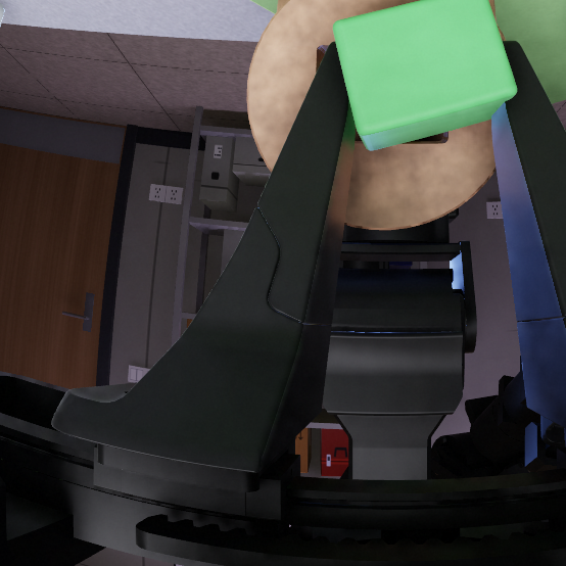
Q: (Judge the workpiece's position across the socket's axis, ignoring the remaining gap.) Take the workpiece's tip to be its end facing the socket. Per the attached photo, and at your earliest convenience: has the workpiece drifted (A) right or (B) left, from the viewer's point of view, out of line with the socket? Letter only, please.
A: A
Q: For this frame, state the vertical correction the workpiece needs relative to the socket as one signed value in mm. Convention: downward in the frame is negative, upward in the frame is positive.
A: -0.9 mm
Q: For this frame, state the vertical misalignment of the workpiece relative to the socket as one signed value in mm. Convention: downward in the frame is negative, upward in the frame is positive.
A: +0.9 mm
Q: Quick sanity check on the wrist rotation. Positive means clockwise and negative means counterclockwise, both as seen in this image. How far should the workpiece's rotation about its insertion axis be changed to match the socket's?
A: 14.6°
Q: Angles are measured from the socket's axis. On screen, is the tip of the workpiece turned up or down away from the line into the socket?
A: down
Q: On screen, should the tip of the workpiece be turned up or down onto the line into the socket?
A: up
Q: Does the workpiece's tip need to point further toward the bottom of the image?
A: No
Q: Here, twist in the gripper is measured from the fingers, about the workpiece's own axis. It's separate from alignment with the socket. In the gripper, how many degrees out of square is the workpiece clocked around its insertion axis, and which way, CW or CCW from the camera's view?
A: 14.3° CCW
